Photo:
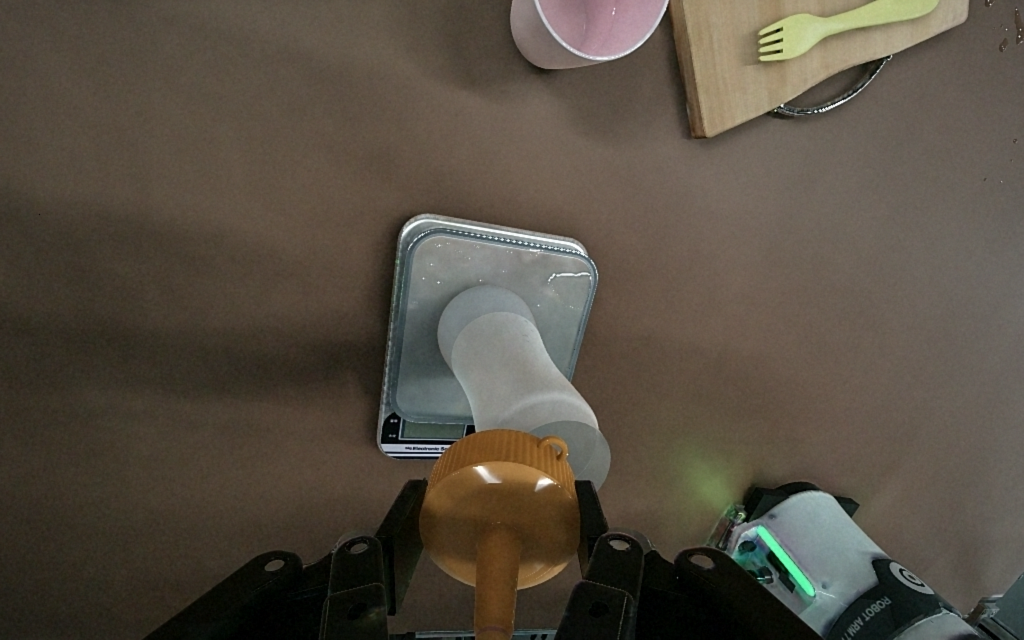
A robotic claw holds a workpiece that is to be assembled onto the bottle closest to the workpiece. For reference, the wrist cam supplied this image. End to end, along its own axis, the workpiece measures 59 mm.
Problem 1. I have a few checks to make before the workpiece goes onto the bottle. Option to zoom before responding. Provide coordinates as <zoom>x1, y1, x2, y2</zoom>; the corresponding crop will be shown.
<zoom>300, 210, 730, 640</zoom>
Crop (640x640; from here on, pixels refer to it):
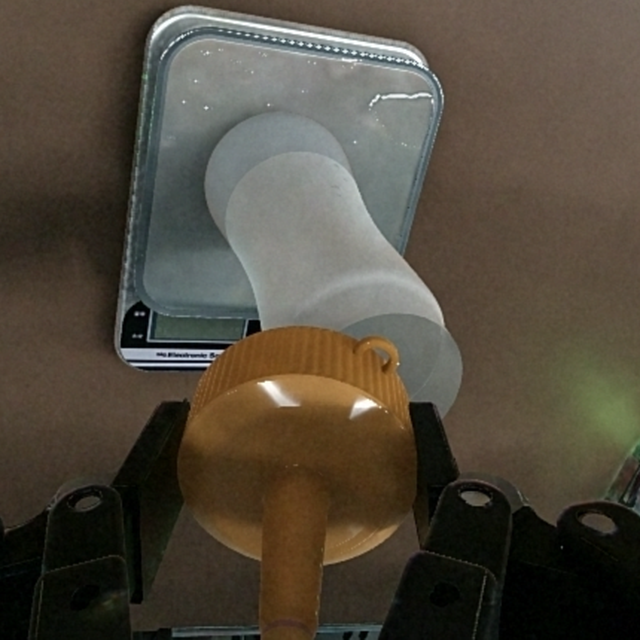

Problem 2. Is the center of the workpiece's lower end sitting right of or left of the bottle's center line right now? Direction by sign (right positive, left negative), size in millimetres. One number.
-21.0

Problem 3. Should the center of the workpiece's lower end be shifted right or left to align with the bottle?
Right

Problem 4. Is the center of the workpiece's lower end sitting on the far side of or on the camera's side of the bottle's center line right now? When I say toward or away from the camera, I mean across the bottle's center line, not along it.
Camera's side

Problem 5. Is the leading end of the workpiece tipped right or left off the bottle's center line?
Right

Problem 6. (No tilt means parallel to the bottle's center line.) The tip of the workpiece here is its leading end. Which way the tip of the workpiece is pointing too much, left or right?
It points too much to the right.

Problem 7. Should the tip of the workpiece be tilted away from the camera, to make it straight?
No

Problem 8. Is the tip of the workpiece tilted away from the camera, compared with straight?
Yes
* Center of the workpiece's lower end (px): [301, 419]
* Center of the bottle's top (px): [363, 358]
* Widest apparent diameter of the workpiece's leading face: 218 px
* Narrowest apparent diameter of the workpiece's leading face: 177 px
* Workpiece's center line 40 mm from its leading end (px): [291, 575]
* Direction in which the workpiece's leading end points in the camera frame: [0.02, -0.32, 0.95]
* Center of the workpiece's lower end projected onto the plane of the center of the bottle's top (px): [285, 364]
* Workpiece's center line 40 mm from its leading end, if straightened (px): [347, 576]
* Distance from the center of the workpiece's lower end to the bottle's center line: 22.7 mm
